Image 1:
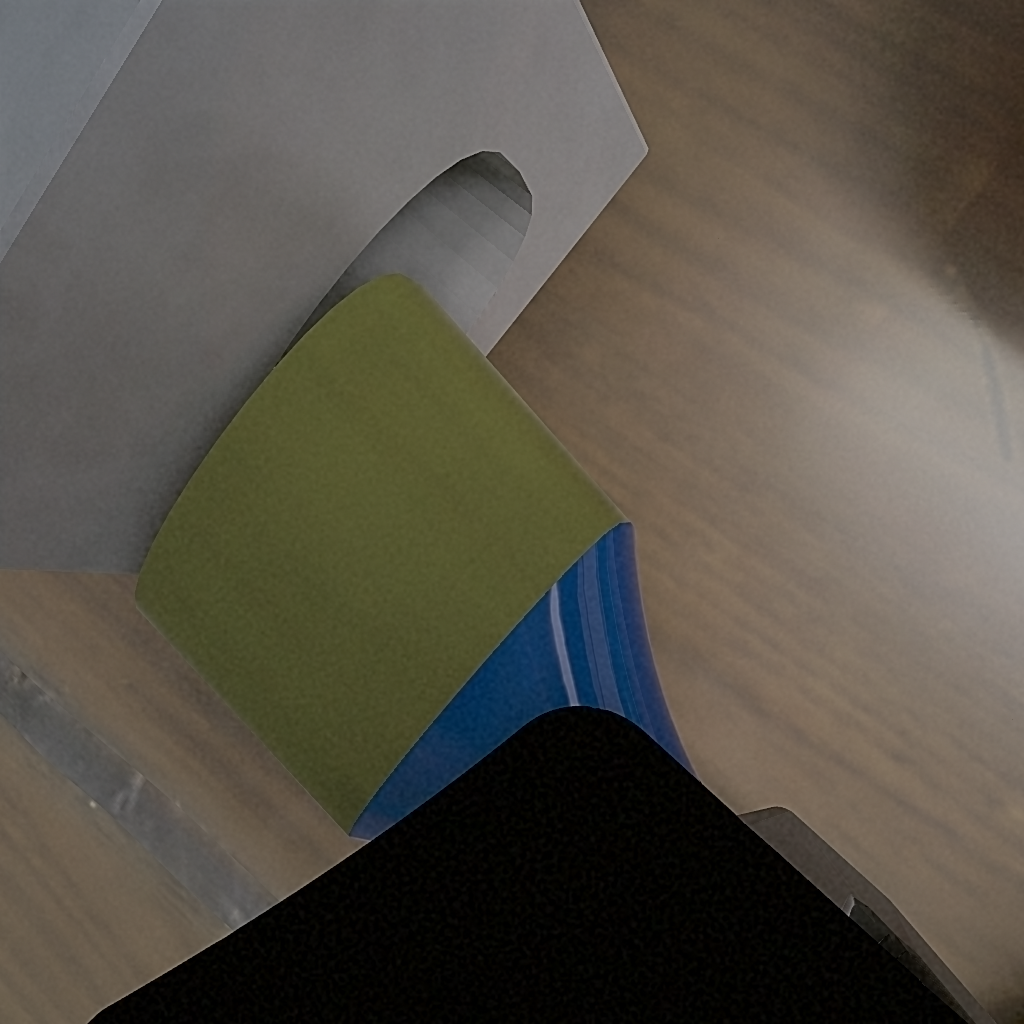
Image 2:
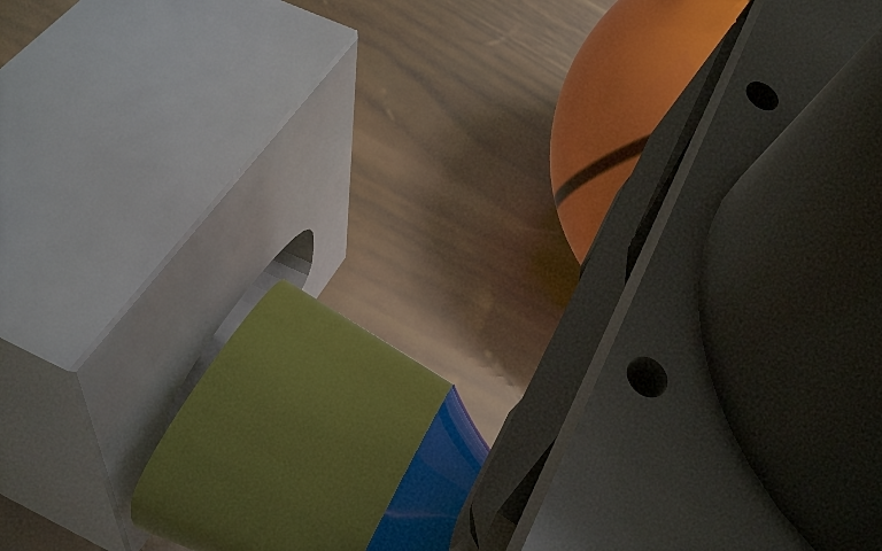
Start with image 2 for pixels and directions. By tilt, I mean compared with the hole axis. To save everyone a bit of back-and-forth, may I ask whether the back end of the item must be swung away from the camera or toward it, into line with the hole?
Toward

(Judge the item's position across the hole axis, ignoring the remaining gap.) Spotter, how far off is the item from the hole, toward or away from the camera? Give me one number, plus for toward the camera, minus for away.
+14 mm

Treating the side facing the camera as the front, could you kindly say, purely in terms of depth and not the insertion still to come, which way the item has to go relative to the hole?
Toward the back

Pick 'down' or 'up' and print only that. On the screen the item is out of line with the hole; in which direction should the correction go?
up

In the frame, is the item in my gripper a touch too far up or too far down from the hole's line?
down
